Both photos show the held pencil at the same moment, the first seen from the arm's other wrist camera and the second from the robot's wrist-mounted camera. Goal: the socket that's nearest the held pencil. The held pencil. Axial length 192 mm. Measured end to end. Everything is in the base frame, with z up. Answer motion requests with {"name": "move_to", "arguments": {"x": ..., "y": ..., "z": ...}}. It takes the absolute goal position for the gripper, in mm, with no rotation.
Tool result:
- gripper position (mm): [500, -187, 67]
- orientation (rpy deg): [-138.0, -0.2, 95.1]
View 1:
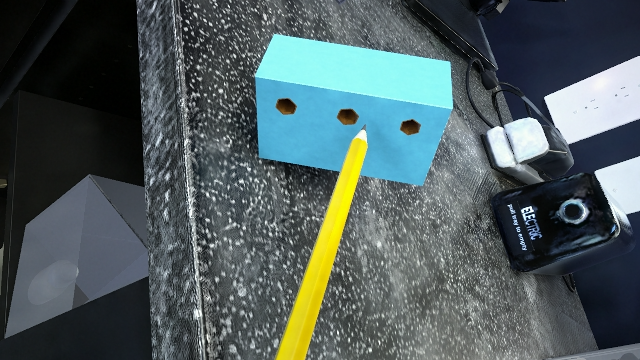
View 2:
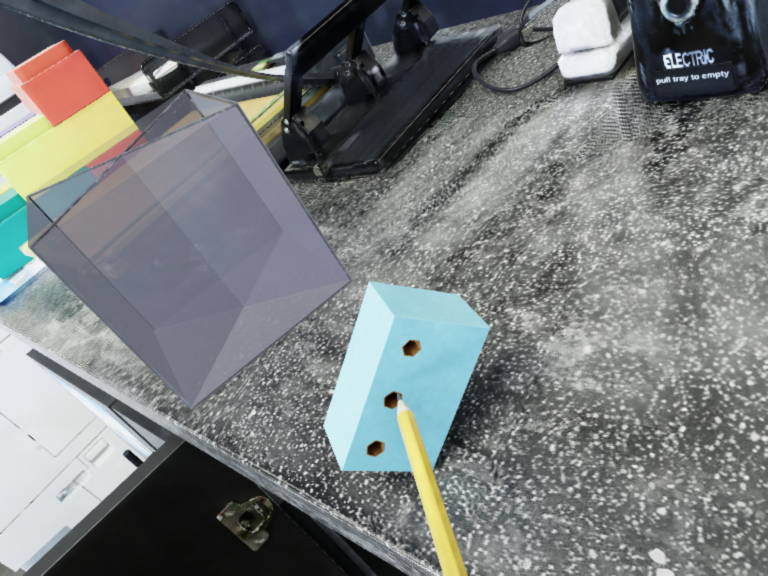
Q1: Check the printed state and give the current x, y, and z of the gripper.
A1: [500, -187, 67]
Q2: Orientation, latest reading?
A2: [-138.0, -0.2, 95.1]
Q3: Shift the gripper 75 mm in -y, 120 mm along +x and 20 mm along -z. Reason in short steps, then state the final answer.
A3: Now at [500, -187, 67]
Move by [120, -75, -20]
x: 500 + 120 = 620
y: -187 - 75 = -262
z: 67 - 20 = 47
Answer: {"name": "move_to", "arguments": {"x": 620, "y": -262, "z": 47}}
